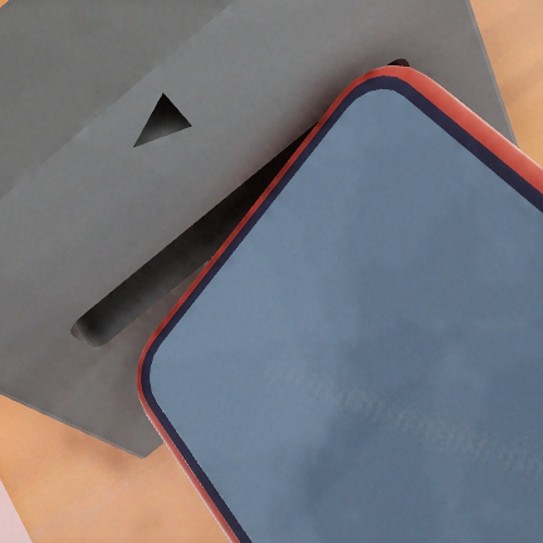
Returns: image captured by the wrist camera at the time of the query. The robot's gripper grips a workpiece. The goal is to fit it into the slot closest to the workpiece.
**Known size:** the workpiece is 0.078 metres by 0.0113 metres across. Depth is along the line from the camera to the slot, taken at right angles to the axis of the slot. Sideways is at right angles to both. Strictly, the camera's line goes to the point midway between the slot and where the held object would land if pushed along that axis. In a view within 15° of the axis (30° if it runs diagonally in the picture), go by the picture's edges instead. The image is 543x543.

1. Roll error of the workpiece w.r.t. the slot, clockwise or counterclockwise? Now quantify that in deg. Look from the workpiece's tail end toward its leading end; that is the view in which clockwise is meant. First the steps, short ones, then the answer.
Across its leading end, its midline runs from [149, 356] to [371, 75]
Matched to the slot, that would run from [120, 344] to [393, 99]
So it's rolled about 16° counterclockwise
So: 16° counterclockwise
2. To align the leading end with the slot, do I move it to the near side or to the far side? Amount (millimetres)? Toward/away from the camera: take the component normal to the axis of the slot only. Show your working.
Leading end at [254, 223], slot at [242, 208]
Gap along the axis ≈ 5.6 mm
Pushed straight in, it lands at [239, 203]
Its miss has a component of 6.0 px to the near side
Scale that way ≈ 2.99 px/mm
Offset = 6.0 / 2.99 = 2.0 mm
So: 2.0 mm to the far side
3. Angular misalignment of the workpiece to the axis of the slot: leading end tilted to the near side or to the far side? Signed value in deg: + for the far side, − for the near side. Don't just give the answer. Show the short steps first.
If it were straight, the workpiece would be seen about 57° from end-on
It's seen about 53° from end-on
Its tail end leans 57 - 53 = 4° to the near side, so its leading end points to the far side
So: 4
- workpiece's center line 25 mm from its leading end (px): [334, 313]
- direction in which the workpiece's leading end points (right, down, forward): [-0.49, -0.63, 0.61]
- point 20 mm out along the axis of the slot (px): [300, 283]
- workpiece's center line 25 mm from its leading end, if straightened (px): [331, 322]
